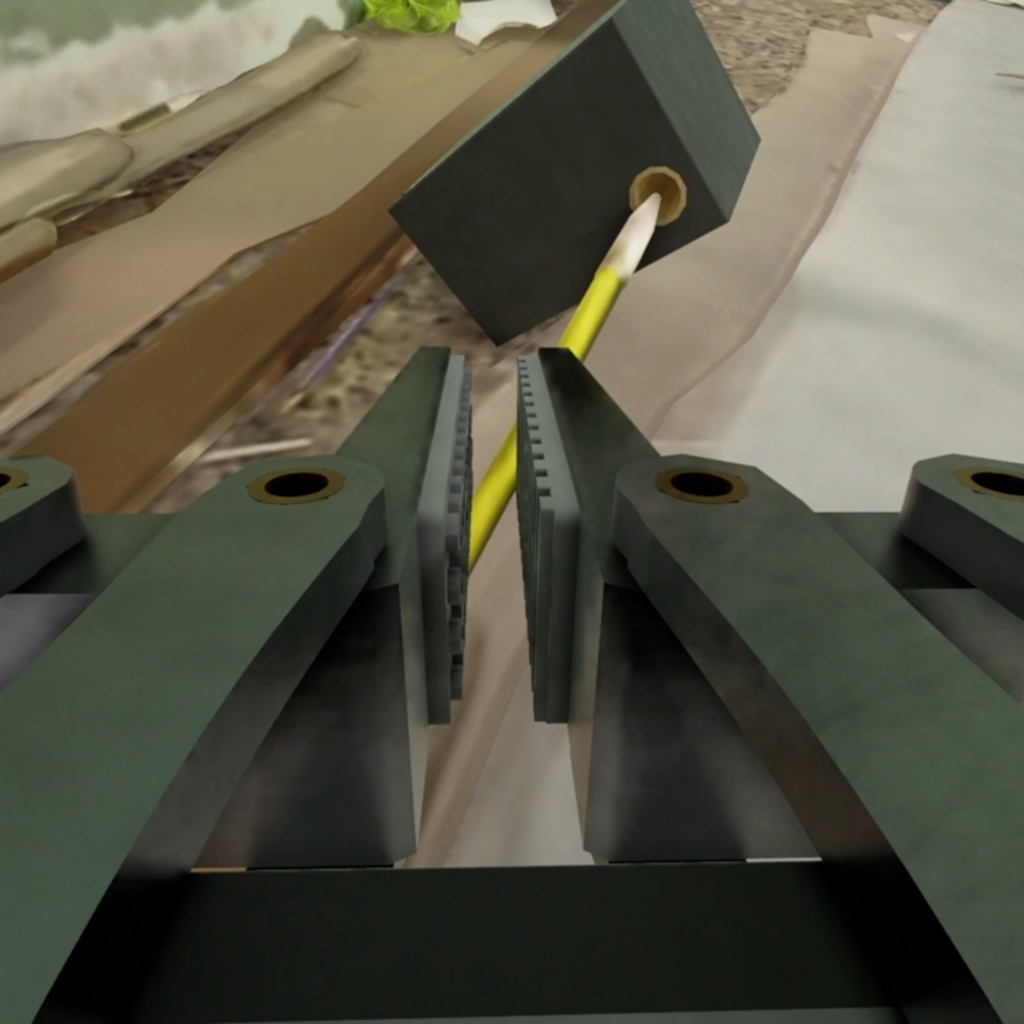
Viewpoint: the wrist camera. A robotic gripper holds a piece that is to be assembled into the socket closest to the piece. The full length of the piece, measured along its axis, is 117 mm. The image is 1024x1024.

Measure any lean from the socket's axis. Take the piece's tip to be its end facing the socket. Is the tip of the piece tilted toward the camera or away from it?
toward

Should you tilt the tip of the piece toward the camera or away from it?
away
